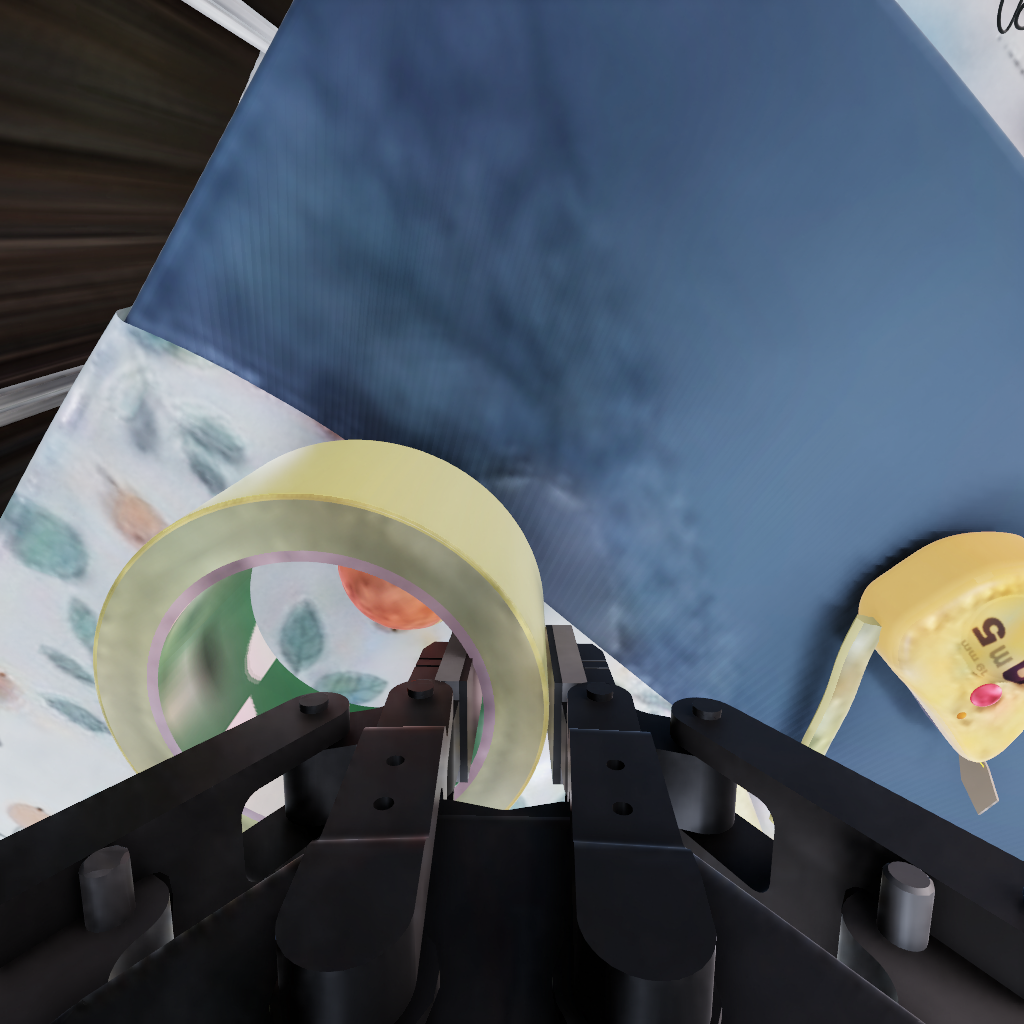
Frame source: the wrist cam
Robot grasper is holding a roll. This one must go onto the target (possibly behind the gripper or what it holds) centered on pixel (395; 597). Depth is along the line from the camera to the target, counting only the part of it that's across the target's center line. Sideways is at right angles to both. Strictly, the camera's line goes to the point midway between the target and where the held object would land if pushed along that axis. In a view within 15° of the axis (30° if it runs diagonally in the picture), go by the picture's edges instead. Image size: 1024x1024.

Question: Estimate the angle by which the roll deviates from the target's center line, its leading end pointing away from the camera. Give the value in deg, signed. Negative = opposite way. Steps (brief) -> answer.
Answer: If it were straight, the roll would be seen about 37° from end-on
It's seen about 33° from end-on
Its back end leans 37 - 33 = 4° towards the camera, so its leading end points away from the camera
So: 4

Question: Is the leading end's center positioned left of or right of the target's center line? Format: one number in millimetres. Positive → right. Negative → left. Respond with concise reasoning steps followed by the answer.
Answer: Leading end at (372, 606), target at (395, 597)
Gap along the axis ≈ 6.5 mm
Pushed straight on, it lands at (377, 594)
Its miss has a component of 17.6 px left
Scale that way ≈ 3.22 px/mm
Offset = 17.6 / 3.22 = 5.5 mm
So: -5.5

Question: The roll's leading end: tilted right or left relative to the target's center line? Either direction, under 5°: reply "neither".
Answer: neither
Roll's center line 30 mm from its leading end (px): (343, 664)
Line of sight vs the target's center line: 36°
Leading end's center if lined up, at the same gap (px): (391, 608)
